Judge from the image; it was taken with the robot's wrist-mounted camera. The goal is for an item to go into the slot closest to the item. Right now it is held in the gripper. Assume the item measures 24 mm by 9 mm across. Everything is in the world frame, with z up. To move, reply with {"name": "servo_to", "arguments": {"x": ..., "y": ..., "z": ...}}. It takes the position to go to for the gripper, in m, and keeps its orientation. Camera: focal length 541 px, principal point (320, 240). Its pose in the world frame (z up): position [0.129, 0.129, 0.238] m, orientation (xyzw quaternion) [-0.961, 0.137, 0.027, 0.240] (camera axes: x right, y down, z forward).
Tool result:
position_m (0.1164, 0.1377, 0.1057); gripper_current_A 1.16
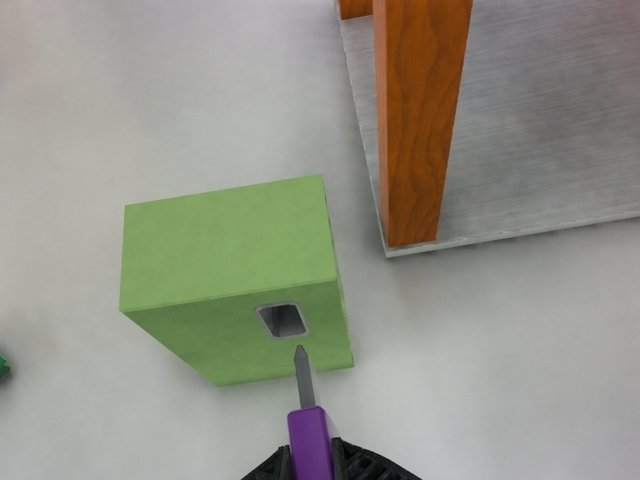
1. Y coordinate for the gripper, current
0.1377

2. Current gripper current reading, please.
1.16 A

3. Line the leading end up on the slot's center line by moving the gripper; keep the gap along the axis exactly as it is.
{"name": "servo_to", "arguments": {"x": 0.1121, "y": 0.1383, "z": 0.1037}}
